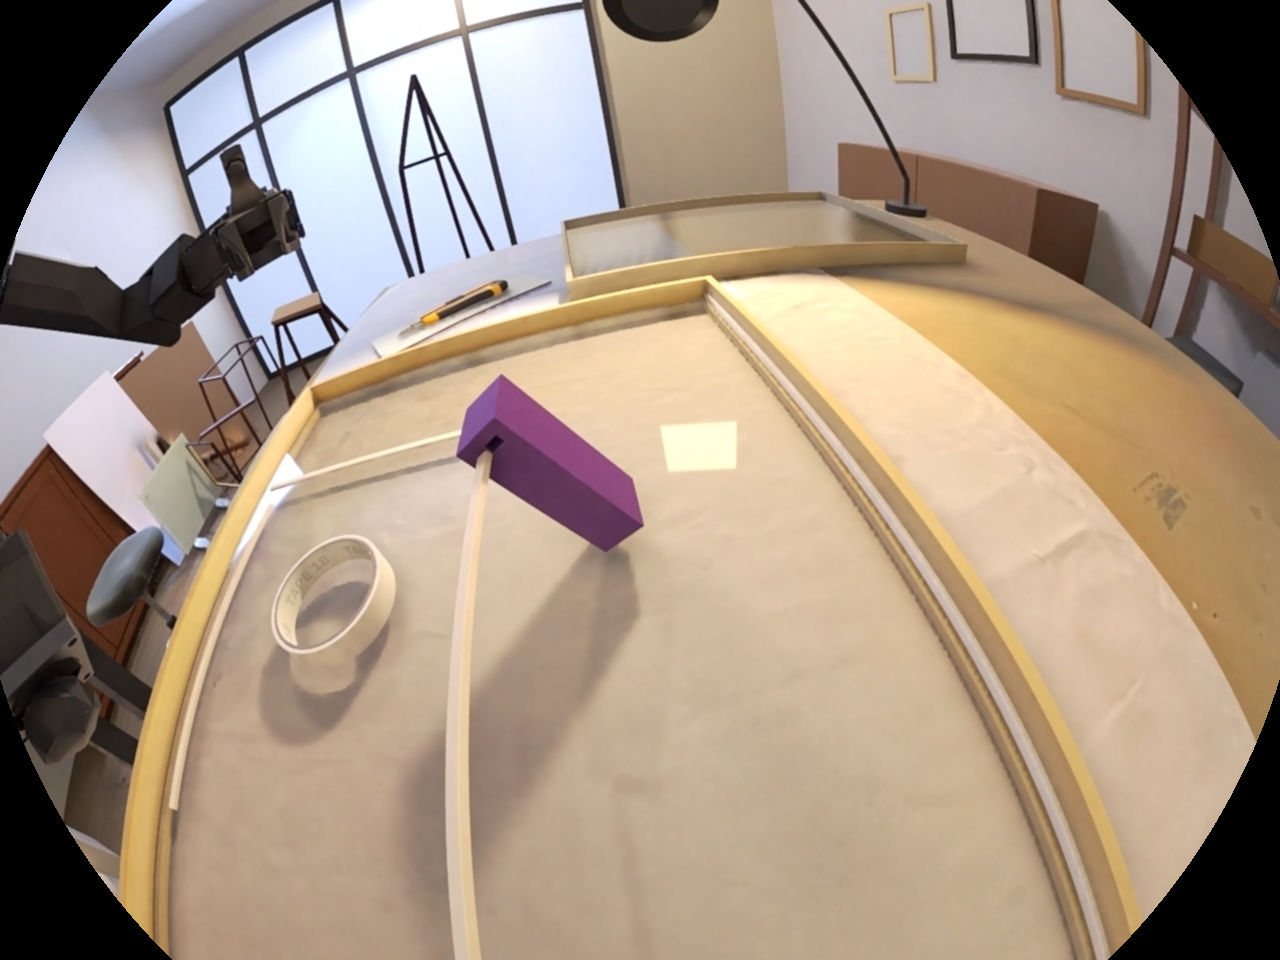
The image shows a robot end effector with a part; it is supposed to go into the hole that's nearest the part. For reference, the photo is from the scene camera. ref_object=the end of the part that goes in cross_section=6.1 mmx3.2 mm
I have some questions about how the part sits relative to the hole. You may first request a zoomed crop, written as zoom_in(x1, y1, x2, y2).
zoom_in(420, 410, 520, 510)
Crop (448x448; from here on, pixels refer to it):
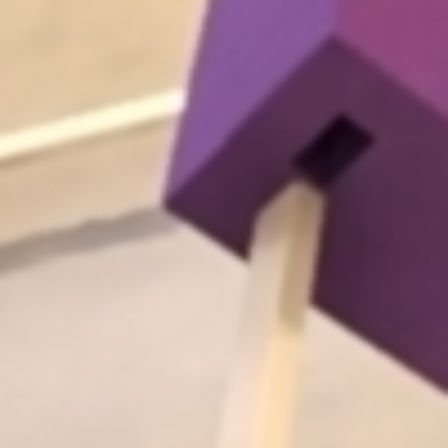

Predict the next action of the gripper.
Shift the part 3 mm to the right and 6 mm toward the viewer. Then push it straight in.

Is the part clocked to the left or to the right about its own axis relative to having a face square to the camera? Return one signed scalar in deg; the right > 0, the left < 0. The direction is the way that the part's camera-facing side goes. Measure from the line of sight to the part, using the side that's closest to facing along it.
32

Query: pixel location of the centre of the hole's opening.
[333, 150]

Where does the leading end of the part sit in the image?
[290, 208]

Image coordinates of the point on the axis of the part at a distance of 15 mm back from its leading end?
[273, 321]

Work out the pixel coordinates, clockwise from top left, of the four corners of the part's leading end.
[256, 217], [298, 178], [326, 198], [283, 237]

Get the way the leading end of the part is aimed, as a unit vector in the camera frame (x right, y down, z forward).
[-0.16, -0.66, 0.74]

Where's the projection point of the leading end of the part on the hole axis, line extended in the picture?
[332, 160]

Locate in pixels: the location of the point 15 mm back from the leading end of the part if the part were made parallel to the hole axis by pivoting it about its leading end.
[275, 320]

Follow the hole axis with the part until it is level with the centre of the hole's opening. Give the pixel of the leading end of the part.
[292, 198]
